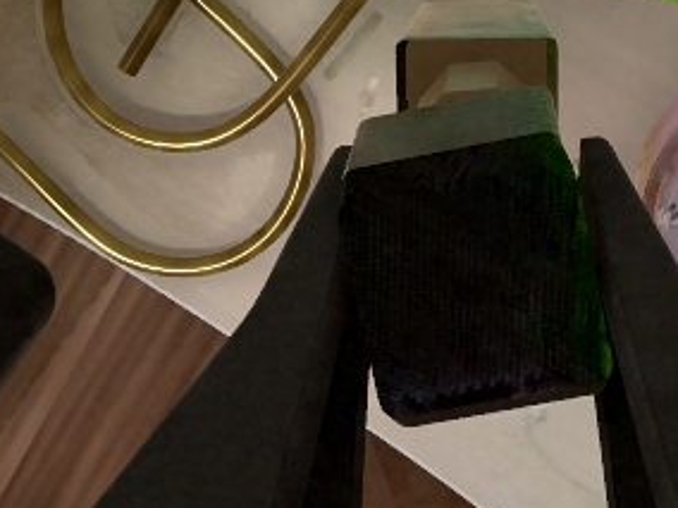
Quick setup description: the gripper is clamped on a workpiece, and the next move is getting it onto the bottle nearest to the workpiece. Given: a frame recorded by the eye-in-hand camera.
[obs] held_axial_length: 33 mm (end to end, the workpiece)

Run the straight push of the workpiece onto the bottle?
Yes. It's lined up and straight, so slide it straight on.
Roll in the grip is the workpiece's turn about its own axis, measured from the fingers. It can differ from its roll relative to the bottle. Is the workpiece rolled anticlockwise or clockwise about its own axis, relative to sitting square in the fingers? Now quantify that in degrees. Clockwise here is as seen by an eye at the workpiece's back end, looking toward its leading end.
9.0° anticlockwise
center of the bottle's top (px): (476, 152)
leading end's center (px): (473, 208)
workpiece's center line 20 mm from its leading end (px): (474, 253)
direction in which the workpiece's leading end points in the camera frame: [0.03, -0.15, 0.99]
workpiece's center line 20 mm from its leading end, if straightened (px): (471, 254)
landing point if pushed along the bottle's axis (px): (475, 151)
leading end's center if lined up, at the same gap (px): (474, 210)
